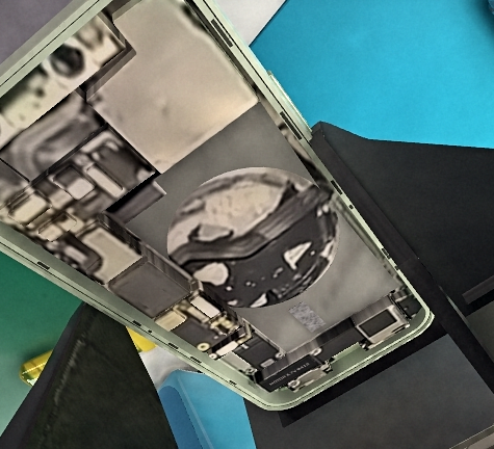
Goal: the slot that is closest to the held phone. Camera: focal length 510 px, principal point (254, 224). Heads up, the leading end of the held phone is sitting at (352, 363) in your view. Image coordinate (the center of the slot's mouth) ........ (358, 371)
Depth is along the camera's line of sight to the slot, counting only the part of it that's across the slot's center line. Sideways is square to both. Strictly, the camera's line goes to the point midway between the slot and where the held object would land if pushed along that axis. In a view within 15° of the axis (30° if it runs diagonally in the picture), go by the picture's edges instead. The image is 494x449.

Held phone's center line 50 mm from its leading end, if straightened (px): (285, 297)
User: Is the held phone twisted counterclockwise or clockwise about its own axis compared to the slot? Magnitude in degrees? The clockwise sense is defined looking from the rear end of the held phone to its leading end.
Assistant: Clockwise, 1°
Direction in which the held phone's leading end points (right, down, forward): [0.54, 0.55, 0.63]
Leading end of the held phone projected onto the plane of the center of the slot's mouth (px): (363, 374)
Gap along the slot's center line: 10 mm
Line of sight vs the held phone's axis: 33°
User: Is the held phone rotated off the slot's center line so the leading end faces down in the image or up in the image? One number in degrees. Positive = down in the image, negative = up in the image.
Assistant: -1
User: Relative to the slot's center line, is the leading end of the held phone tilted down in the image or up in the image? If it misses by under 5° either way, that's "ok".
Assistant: ok
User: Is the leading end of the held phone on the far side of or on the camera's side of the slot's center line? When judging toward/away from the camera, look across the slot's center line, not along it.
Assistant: Camera's side
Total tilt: 1°
